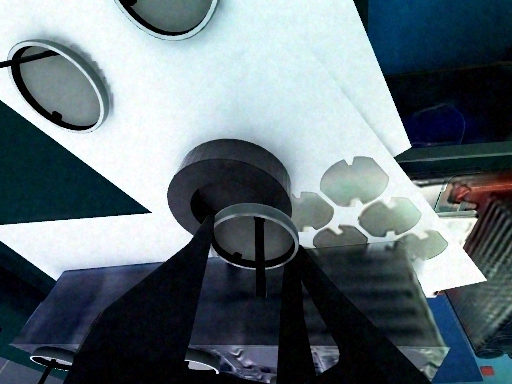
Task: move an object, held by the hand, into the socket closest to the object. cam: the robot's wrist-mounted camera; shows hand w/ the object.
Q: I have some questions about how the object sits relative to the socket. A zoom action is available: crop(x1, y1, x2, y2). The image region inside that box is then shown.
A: crop(140, 90, 400, 350)
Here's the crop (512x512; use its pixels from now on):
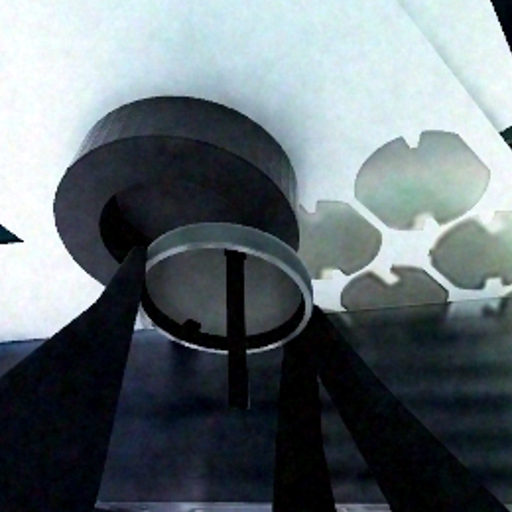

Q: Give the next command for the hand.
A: Move the object 16.8 mm left and 11.7 mm away from the camera. Then push it straight in.

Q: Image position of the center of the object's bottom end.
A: (224, 278)

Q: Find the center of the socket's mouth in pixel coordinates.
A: (175, 239)

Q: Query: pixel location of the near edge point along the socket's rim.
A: (183, 181)

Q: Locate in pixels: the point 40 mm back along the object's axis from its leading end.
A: (206, 422)

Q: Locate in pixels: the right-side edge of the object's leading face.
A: (305, 293)

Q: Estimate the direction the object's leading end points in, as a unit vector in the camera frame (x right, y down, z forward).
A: [0.10, -0.66, 0.74]

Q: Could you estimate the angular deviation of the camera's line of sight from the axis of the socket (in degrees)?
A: 47 degrees

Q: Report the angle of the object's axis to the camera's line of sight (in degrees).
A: 51 degrees

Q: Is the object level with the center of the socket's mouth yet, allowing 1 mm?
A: no

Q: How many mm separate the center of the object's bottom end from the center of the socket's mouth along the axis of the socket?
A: 22.0 mm

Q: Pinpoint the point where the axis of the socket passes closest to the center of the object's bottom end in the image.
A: (161, 293)
